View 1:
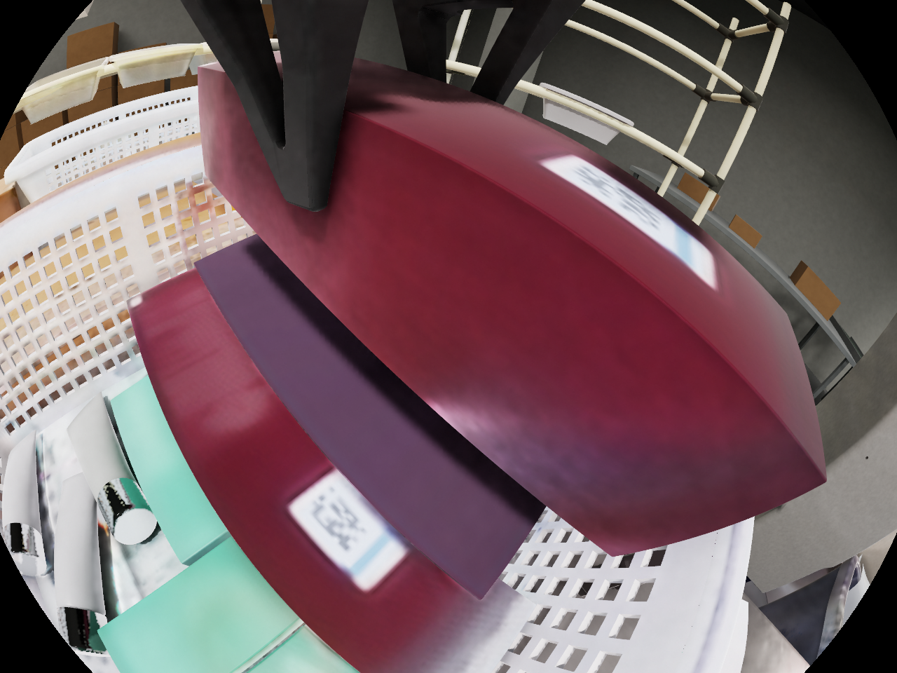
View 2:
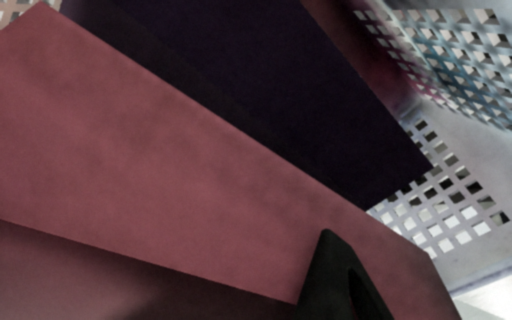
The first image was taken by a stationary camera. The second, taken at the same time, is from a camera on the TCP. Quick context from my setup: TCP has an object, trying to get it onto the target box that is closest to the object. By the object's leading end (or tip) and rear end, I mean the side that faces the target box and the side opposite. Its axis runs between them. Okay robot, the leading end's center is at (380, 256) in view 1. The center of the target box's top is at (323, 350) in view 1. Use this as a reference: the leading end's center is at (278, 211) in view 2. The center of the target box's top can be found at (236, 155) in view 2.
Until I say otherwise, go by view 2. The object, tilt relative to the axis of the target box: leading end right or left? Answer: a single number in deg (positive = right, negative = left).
0

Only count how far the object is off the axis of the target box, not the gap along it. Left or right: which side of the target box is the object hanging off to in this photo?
right

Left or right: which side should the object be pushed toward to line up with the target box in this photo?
left
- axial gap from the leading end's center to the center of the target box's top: 47.8 mm

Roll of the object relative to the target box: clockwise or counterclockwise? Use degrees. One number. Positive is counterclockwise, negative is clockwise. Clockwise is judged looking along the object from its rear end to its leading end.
+2

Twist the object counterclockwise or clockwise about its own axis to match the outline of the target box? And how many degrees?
2° clockwise

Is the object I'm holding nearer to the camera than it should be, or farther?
It's nearer than it should be.

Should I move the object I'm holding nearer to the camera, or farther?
I should move it farther.
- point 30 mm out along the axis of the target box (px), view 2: (236, 190)
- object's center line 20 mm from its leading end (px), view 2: (283, 250)

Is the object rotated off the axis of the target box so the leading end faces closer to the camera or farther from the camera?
closer

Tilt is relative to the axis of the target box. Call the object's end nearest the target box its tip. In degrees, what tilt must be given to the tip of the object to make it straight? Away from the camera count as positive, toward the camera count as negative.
+6°
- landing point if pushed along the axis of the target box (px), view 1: (368, 351)
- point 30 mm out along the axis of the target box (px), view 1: (322, 294)
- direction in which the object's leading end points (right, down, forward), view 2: [-0.07, -0.71, 0.70]
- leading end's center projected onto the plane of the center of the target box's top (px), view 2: (268, 150)
